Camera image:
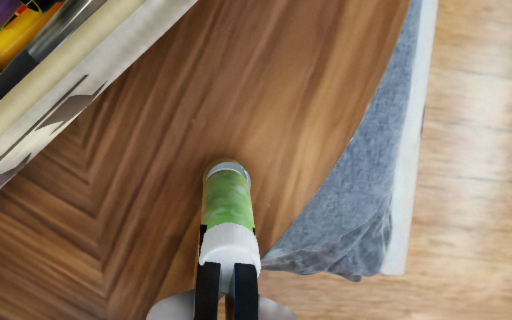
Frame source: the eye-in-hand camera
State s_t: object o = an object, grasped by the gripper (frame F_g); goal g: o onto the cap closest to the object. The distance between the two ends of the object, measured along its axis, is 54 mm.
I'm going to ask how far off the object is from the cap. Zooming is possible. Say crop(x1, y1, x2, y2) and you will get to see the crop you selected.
crop(130, 120, 290, 280)
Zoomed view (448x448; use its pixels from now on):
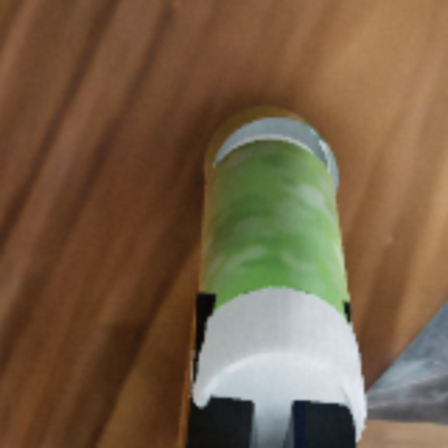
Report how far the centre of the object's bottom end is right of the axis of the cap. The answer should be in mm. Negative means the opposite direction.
-0.6
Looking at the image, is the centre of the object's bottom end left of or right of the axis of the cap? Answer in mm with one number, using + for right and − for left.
-0.6
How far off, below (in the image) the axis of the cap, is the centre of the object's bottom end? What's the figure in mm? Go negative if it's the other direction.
0.5
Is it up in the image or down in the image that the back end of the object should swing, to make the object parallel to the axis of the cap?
Up
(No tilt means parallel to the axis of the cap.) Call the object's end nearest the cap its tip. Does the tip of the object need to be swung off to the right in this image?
No.
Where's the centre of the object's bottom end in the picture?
(269, 182)
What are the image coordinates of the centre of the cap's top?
(270, 174)
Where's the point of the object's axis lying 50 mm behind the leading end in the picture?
(272, 399)
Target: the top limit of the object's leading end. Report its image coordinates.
(268, 130)
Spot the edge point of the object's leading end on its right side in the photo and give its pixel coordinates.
(326, 183)
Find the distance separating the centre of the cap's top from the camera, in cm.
19.3 cm
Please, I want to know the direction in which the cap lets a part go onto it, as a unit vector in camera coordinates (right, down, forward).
[-0.18, -0.14, 0.97]
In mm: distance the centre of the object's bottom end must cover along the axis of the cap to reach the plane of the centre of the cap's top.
Unclear when looking along the axis: about 0 to 11 mm. A look from the side would settle it.
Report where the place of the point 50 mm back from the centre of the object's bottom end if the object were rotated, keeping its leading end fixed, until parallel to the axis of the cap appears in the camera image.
(326, 271)
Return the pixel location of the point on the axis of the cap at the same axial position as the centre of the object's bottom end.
(273, 178)
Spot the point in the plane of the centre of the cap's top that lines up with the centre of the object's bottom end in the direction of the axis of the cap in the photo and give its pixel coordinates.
(266, 177)
